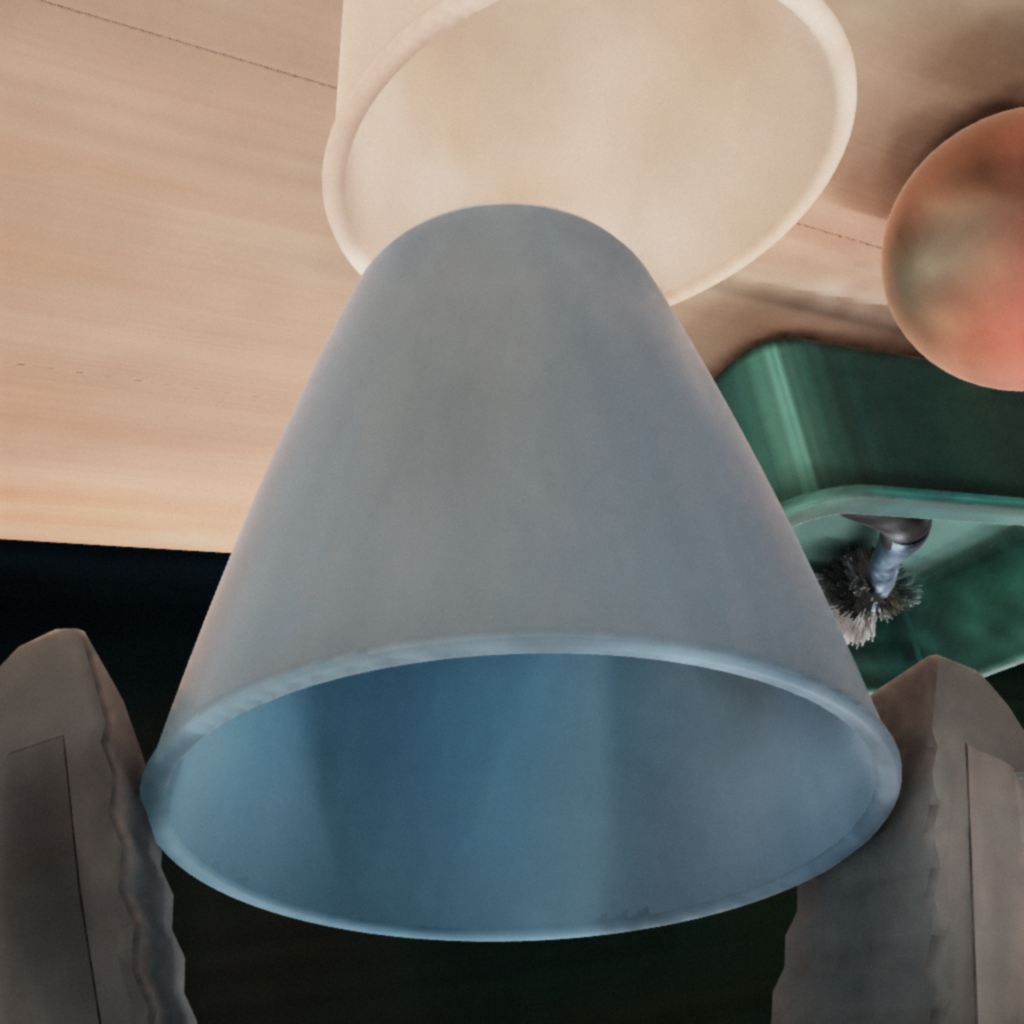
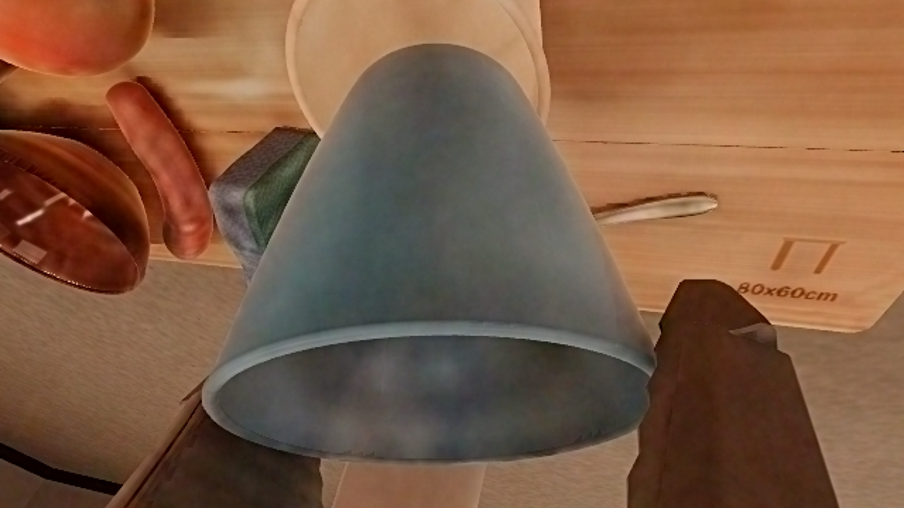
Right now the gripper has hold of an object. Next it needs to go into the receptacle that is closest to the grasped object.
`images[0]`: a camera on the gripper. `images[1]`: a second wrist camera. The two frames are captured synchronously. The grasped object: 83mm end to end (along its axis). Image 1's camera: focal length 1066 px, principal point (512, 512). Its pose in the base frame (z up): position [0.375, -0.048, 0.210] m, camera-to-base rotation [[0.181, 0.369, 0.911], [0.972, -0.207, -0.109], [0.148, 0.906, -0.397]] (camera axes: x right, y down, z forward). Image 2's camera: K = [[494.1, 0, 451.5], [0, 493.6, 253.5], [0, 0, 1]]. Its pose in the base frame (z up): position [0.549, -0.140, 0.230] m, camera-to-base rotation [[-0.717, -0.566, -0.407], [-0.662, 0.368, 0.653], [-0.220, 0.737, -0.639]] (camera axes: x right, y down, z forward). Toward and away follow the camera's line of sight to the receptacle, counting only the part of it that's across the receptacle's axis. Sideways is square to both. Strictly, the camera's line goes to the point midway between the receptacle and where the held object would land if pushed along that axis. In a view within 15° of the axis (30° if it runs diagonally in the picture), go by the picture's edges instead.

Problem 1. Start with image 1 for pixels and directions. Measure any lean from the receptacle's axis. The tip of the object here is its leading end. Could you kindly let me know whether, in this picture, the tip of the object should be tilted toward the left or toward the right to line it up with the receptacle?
The tip should be tilted toward the left.
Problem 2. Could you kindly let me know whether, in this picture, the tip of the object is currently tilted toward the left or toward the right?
The tip is tilted toward the right.
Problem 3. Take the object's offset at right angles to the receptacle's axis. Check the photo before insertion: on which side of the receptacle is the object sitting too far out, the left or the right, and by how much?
The left, 18.0 mm
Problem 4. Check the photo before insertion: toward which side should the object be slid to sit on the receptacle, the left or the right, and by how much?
The right, 18.0 mm
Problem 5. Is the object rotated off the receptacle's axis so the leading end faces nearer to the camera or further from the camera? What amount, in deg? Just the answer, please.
15 deg further
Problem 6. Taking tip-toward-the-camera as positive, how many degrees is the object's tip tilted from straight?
-15 degrees
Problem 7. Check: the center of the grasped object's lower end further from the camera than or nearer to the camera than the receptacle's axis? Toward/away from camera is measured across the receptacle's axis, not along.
nearer
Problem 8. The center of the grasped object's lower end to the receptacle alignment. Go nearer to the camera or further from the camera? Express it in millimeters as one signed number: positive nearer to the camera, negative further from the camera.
-3.1
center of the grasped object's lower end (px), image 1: (504, 325)
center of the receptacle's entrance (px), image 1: (589, 186)
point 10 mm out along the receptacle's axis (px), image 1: (600, 233)
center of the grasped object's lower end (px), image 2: (437, 118)
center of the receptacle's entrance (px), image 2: (413, 97)
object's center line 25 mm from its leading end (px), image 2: (438, 186)
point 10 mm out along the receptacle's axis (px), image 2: (404, 113)
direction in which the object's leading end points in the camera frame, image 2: [-0.02, -0.83, 0.55]
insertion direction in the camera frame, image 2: [0.22, -0.74, 0.64]
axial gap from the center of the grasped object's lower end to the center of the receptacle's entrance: 25.6 mm
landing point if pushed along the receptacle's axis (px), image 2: (457, 72)
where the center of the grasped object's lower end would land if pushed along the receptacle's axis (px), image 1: (482, 198)
